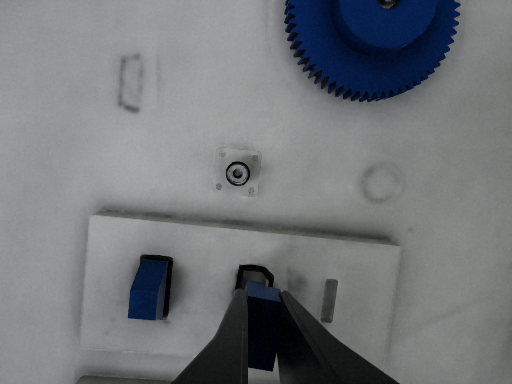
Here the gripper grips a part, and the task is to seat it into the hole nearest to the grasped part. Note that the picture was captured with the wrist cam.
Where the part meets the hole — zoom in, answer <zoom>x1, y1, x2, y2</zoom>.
<zoom>200, 230, 330, 360</zoom>
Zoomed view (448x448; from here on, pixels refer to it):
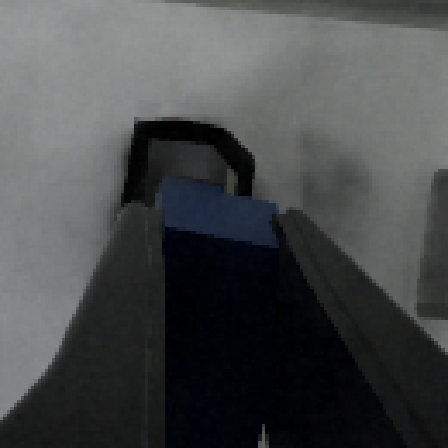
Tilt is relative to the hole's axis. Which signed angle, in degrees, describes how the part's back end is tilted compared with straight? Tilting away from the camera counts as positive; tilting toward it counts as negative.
-4.3°
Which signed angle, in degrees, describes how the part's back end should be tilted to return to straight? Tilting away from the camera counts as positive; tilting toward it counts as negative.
+4.3°
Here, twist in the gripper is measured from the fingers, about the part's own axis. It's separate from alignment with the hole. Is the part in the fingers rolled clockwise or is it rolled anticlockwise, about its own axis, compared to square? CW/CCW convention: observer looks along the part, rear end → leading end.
clockwise
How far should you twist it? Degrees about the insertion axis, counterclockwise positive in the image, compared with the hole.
+5.3
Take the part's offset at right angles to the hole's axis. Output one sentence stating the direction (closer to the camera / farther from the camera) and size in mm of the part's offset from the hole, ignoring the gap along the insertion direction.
The part is 1.9 mm farther from the camera.
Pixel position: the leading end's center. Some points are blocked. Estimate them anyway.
(189, 262)
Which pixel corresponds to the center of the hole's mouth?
(186, 225)
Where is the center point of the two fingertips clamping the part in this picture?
(201, 236)
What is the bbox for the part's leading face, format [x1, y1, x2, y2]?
[132, 172, 242, 345]
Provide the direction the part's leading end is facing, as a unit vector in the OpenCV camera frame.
[-0.07, -0.02, 1.00]
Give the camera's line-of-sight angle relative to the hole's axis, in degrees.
21.5
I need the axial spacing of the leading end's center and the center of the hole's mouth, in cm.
0.52
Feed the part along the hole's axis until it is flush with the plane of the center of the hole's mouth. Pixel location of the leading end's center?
(186, 243)
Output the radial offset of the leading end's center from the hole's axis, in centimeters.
0.19
